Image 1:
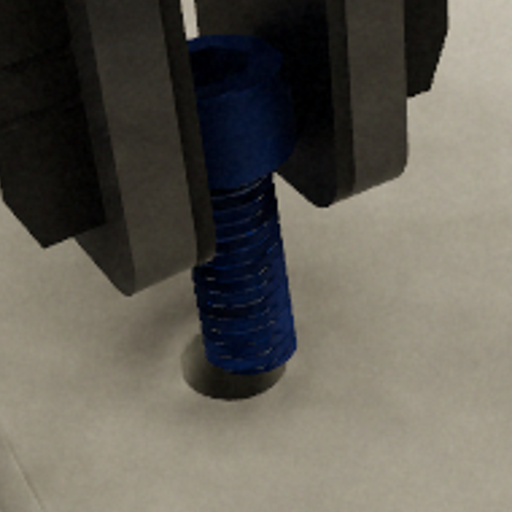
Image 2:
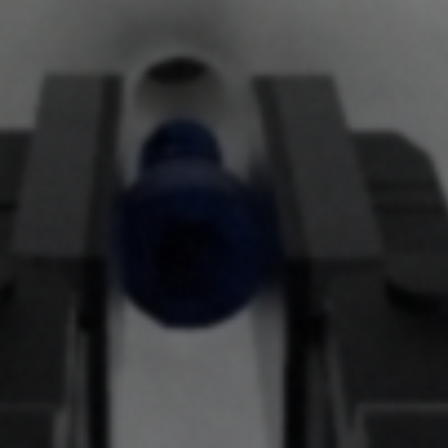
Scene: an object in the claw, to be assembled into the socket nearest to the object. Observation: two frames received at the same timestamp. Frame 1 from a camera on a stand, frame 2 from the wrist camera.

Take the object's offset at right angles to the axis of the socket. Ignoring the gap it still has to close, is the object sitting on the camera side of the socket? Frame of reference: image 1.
Yes

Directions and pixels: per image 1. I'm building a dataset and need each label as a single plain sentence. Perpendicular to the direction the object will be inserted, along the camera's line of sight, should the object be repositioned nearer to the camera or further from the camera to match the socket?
It should be repositioned further from the camera.

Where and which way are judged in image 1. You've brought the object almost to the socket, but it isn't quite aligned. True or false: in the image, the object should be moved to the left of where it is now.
True

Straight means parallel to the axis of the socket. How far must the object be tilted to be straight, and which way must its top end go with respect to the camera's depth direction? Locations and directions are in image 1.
9 degrees, top end toward the camera

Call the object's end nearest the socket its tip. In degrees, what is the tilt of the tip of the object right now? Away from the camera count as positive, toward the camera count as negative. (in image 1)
-9°

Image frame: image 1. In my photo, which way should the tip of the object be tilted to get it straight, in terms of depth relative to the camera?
Away from the camera

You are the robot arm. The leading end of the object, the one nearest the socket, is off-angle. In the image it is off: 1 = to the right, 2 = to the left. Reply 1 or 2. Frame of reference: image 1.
1

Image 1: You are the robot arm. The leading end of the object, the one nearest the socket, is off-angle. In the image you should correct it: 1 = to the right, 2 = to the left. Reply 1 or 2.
2

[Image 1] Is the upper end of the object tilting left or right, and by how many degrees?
Left, 6 degrees
